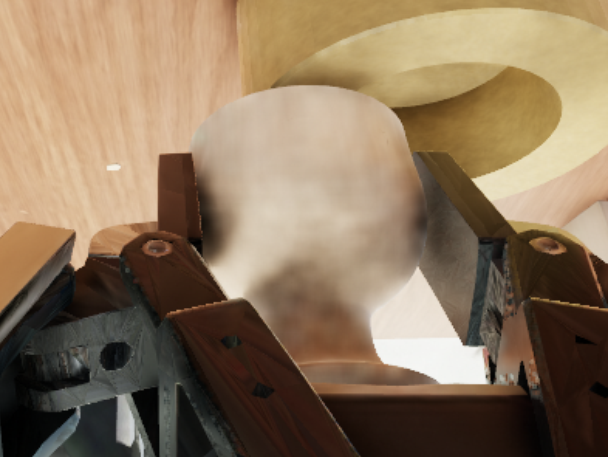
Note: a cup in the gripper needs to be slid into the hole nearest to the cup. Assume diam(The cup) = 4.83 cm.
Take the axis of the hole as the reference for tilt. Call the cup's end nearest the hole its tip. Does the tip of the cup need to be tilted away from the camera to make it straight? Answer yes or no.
no

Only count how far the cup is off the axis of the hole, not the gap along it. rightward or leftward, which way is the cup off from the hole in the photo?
leftward
